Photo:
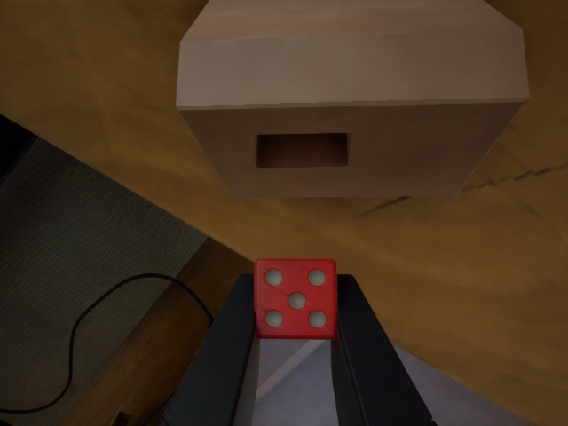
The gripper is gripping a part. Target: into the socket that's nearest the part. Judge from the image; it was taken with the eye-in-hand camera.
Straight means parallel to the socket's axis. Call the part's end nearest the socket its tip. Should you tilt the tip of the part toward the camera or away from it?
away
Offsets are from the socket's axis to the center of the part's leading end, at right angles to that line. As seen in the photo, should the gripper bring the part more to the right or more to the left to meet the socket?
It should bring it more to the right.
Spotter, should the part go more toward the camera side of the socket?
Yes
